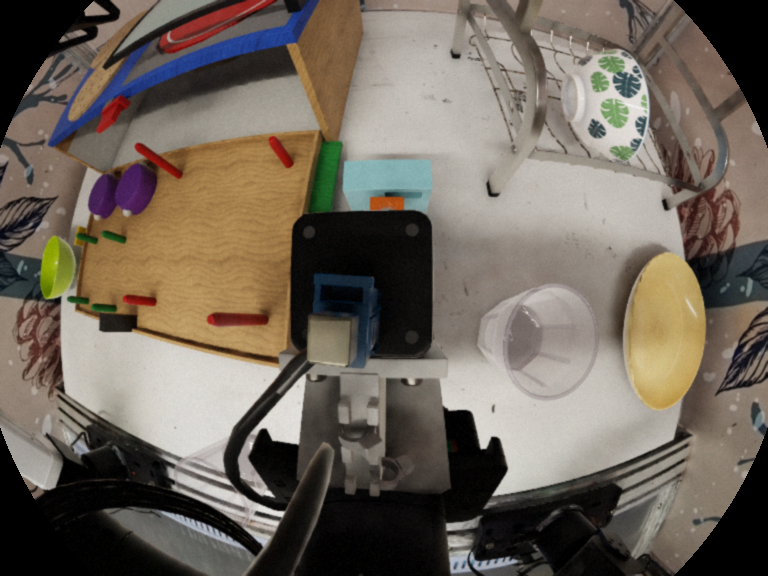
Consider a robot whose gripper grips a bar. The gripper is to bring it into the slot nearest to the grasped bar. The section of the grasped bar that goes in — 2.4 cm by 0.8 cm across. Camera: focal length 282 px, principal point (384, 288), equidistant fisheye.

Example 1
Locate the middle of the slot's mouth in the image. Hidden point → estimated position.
(403, 195)
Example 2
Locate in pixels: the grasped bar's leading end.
(387, 198)
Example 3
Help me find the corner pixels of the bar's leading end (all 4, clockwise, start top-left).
(370, 196), (403, 196), (403, 200), (371, 200)
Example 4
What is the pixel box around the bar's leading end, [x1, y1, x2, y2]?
[370, 196, 403, 200]
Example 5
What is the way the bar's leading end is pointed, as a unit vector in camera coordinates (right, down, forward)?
[0.01, -1.00, 0.01]
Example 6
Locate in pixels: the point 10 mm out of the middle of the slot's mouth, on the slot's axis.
(403, 207)
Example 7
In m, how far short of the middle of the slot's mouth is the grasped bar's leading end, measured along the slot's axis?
0.0035 m
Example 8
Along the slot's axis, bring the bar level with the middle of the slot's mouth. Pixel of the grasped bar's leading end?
(387, 194)
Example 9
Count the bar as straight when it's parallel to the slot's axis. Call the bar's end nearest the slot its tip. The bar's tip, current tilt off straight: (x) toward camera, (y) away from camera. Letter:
x
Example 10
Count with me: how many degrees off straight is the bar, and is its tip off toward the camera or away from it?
5 degrees, toward the camera.
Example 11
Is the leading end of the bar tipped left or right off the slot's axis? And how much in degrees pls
0 degrees
